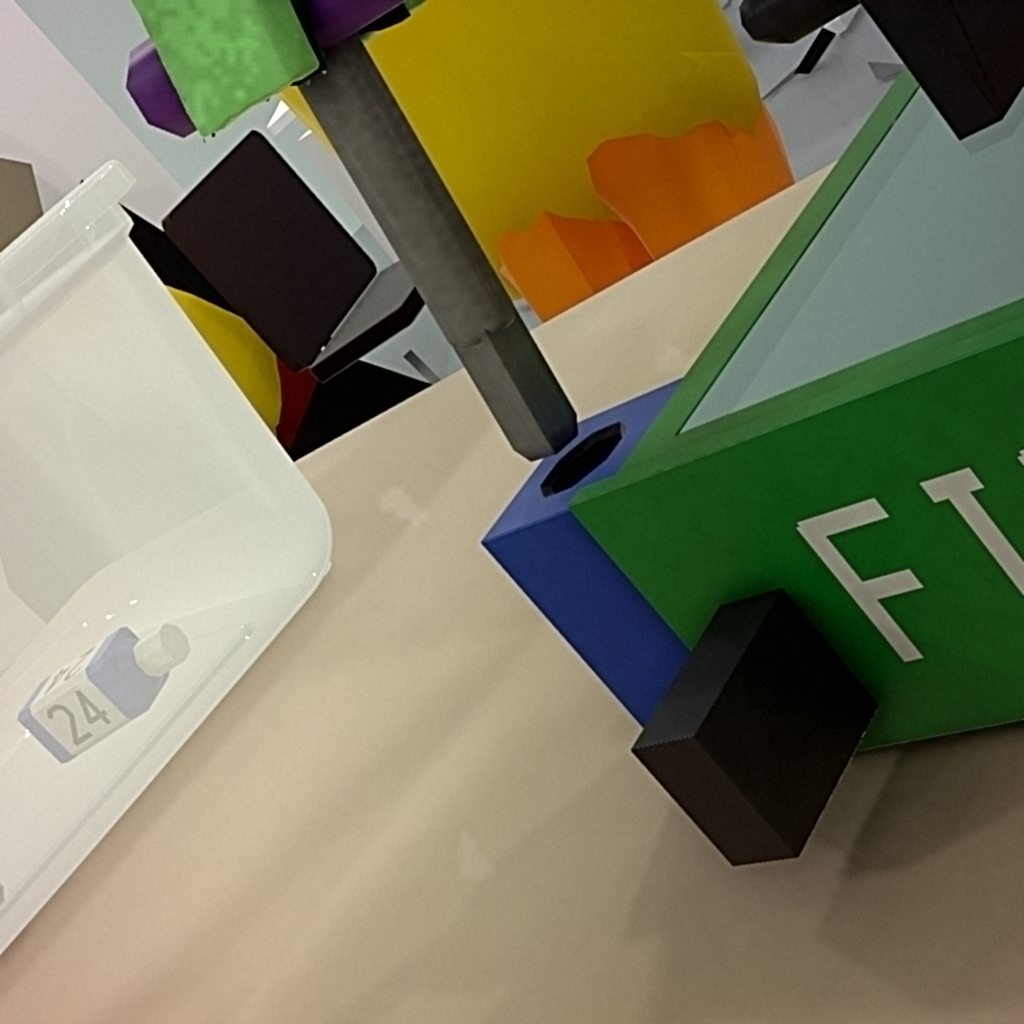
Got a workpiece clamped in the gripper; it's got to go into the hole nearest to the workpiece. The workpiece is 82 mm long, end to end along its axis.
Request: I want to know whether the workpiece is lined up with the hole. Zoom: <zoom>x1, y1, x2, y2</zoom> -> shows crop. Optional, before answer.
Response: <zoom>360, 310, 640, 590</zoom>
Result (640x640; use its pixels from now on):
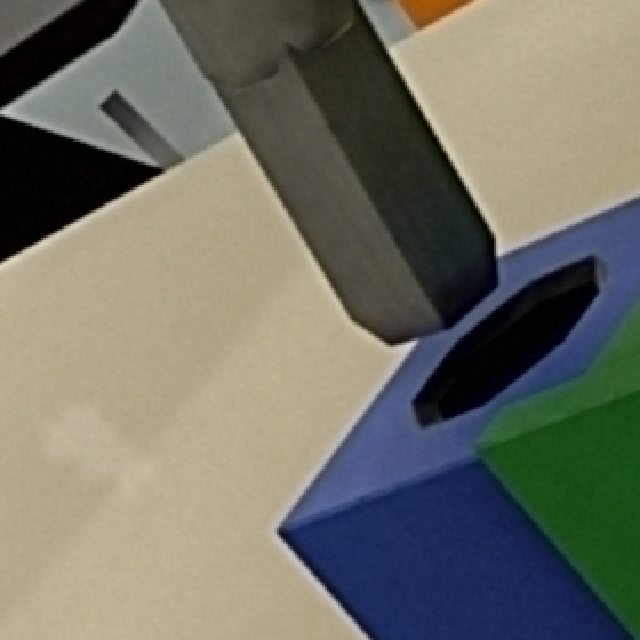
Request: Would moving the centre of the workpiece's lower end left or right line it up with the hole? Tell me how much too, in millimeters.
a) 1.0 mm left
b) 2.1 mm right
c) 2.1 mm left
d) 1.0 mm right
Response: b
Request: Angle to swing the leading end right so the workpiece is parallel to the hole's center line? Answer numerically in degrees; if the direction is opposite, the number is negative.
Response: +10
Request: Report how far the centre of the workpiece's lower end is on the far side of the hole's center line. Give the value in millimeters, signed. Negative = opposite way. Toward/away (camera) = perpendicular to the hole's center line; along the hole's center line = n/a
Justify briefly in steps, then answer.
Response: Leading end at (445, 317), hole at (509, 341)
Gap along the axis ≈ 2.5 mm
Pushed straight in, it lands at (469, 345)
Its miss has a component of 22.2 px away from the camera
Scale that way ≈ 4.3 px/mm
Offset = 22.2 / 4.3 = 5.2 mm
Final answer: +5.2
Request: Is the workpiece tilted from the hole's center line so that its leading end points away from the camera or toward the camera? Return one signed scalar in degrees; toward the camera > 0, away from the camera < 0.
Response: +3
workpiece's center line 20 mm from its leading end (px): (292, 55)
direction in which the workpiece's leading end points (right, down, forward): [0.50, 0.84, 0.23]
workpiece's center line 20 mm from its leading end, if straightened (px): (251, 87)
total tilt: 10°
